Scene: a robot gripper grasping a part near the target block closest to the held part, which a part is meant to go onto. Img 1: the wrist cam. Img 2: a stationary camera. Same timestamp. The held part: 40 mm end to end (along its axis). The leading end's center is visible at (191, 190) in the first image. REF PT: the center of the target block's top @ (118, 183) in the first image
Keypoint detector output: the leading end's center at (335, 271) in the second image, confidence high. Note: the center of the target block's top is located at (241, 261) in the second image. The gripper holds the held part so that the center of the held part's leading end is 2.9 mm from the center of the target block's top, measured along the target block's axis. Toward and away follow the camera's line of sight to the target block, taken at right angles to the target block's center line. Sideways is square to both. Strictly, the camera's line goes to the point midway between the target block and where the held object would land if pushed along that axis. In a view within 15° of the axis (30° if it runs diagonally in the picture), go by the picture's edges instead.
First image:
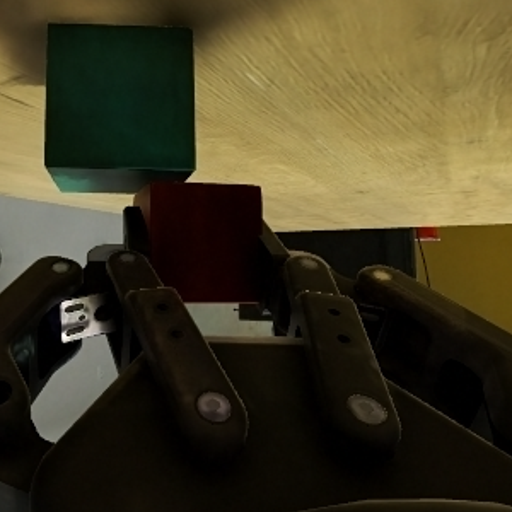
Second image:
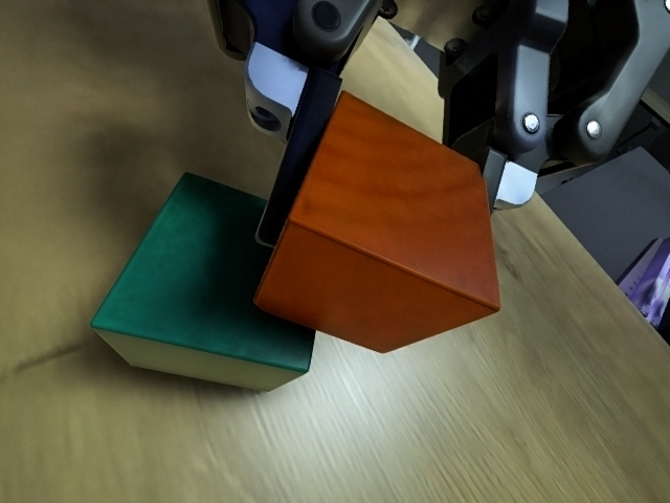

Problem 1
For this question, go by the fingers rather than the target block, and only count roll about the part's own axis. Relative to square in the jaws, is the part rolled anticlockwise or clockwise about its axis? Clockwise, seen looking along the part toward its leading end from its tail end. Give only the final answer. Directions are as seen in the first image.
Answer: Clockwise

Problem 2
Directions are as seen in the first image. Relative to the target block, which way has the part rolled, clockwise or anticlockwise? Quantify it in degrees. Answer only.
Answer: 5.4 deg clockwise

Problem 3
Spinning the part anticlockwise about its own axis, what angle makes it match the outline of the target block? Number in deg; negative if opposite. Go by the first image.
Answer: +5.4

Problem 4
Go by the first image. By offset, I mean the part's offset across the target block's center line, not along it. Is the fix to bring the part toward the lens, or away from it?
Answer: Away from the lens, 1.6 mm.

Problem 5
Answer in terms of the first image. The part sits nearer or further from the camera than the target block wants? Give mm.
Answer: Nearer, 1.6 mm.

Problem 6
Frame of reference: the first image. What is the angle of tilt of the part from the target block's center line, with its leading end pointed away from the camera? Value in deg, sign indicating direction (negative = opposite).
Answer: -0.5

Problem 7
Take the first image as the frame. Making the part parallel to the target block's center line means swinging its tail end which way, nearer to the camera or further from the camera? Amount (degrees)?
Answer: 0.5 deg nearer
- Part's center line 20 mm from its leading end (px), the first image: (191, 244)
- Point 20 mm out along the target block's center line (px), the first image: (118, 236)
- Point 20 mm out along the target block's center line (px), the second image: (251, 220)
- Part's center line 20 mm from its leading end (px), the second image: (365, 237)
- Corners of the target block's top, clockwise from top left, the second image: (184, 167), (335, 222), (310, 374), (84, 326)
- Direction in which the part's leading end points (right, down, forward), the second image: [-0.37, 0.47, 0.80]
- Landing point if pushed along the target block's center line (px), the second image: (332, 275)
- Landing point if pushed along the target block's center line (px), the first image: (191, 183)
